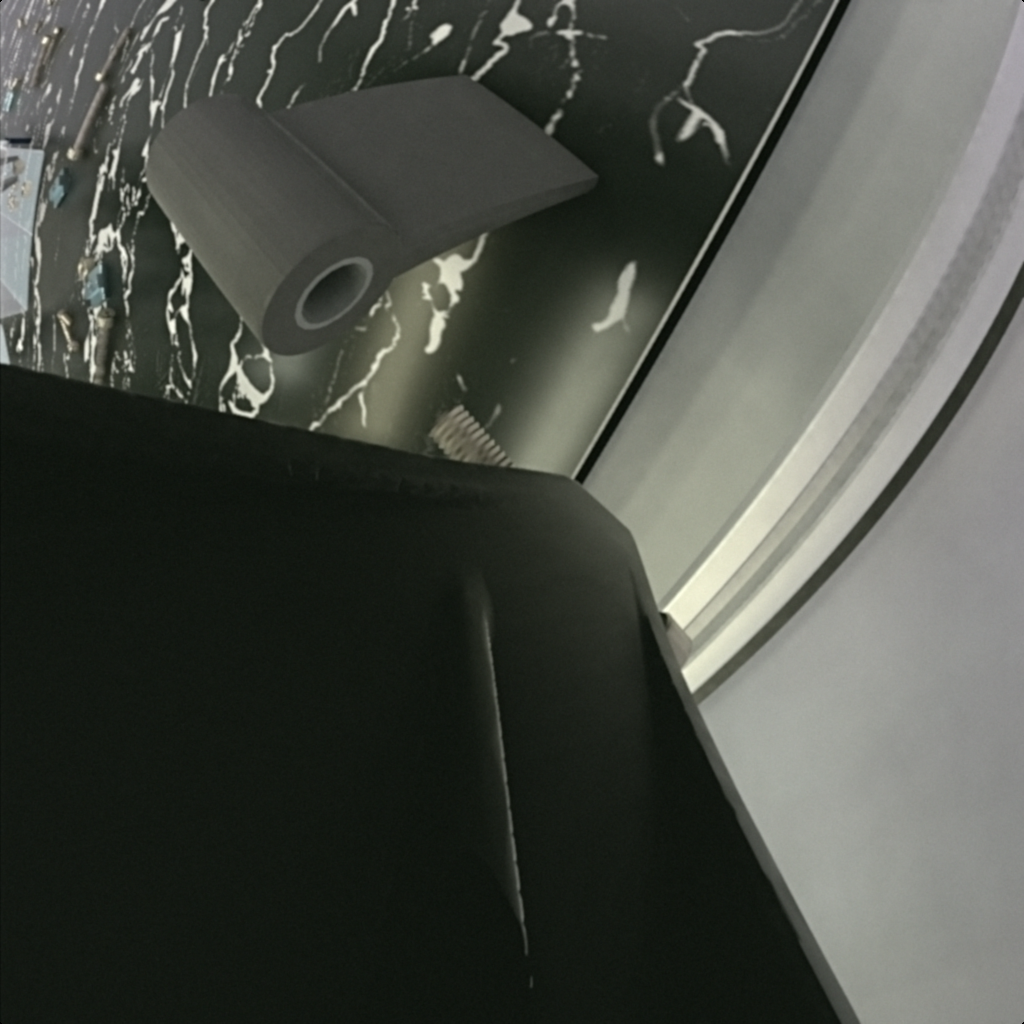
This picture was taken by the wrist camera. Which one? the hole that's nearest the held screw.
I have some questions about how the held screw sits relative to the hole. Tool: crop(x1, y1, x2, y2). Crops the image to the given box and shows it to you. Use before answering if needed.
crop(180, 170, 470, 460)
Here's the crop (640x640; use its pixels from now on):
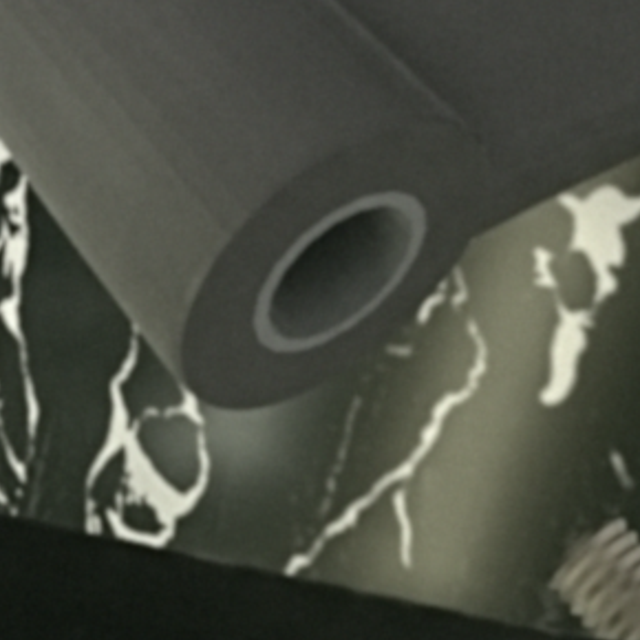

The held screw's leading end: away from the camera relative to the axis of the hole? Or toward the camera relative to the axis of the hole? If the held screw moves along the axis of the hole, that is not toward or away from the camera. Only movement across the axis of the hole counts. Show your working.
Leading end at (580, 547), hole at (341, 274)
Gap along the axis ≈ 25.6 mm
Pushed straight in, it lands at (332, 267)
Its miss has a component of 11.3 px toward the camera
Scale that way ≈ 7.34 px/mm
Offset = 11.3 / 7.34 = 1.5 mm
Answer: Toward
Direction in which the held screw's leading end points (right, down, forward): [-0.67, -0.74, -0.05]
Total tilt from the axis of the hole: 1°
